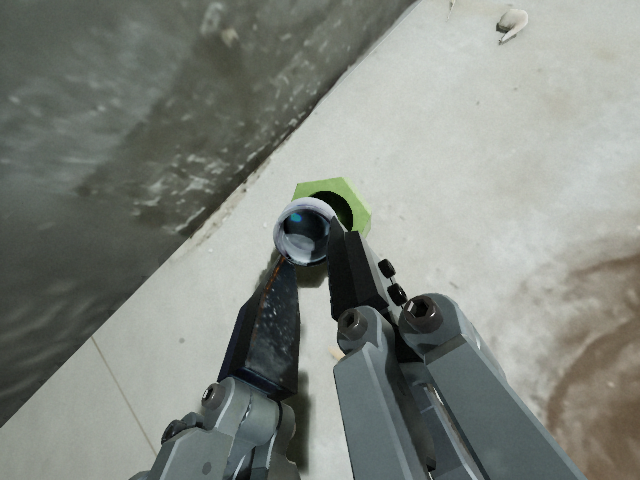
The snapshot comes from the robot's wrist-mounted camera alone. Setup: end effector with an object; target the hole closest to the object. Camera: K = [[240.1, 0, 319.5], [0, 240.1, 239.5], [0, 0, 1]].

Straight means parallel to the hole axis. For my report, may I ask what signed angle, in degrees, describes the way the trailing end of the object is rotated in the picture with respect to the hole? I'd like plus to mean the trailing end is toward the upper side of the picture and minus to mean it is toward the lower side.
-10.6°

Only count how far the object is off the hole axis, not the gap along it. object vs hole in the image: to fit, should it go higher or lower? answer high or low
high

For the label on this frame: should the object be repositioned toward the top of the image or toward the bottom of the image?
Top

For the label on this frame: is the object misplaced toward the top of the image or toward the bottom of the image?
Bottom

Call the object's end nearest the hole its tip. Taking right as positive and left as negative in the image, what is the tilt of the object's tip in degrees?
-8.7°

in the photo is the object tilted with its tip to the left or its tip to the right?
left

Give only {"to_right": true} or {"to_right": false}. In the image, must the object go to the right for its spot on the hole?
{"to_right": true}
